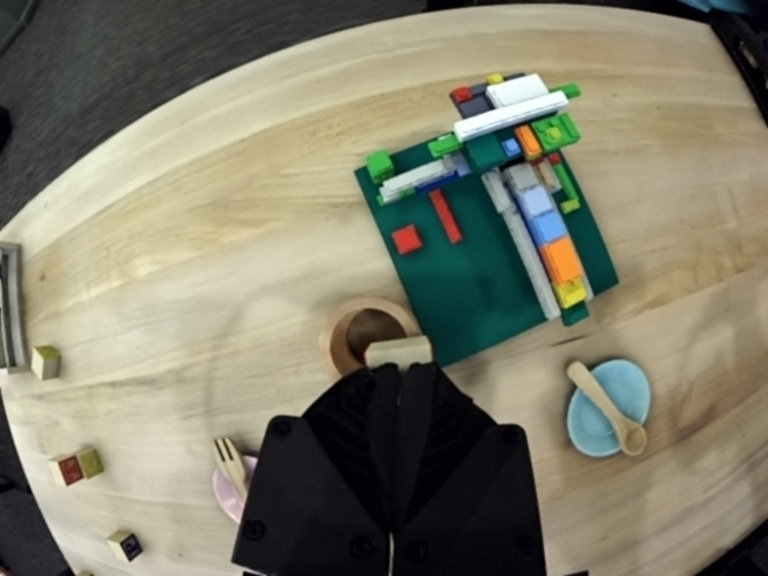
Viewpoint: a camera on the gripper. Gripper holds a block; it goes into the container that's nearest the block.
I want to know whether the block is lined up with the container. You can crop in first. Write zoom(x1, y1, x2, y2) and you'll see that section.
zoom(260, 250, 510, 500)
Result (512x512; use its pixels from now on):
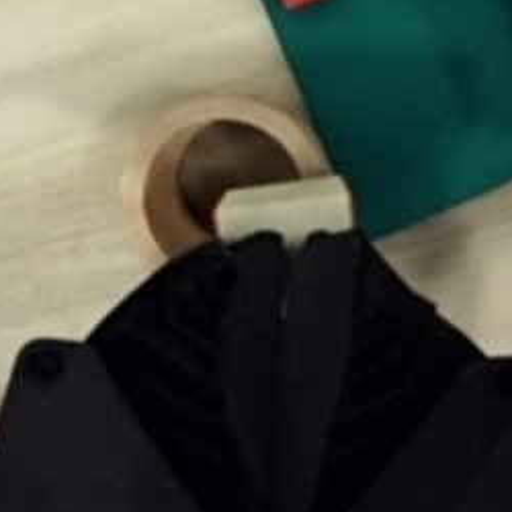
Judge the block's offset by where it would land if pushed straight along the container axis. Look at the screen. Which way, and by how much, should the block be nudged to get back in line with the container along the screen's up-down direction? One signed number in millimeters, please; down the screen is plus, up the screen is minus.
-8.3 mm
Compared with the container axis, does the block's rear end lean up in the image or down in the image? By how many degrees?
Down, 1.6°
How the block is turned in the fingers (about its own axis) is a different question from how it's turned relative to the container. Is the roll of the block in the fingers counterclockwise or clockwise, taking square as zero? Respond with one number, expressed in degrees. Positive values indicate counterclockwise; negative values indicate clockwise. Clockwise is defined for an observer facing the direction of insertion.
9.7
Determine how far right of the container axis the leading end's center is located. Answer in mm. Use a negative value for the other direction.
18.9
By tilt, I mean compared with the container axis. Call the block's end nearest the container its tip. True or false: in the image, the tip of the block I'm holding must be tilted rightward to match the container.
True
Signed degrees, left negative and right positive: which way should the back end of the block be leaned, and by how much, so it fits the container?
-2.2°
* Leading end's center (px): [291, 237]
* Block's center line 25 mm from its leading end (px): [290, 261]
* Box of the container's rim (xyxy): [143, 119, 304, 279]
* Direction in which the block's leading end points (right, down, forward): [0.06, 0.01, 1.00]
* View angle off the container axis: 11.2°
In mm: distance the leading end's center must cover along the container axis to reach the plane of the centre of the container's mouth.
Unclear from nearly end-on: probably 0 to 13 mm. A side view would settle it.
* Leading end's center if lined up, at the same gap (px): [218, 205]
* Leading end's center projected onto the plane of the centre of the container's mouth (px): [292, 231]
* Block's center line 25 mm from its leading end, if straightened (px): [286, 258]
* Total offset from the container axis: 20.6 mm
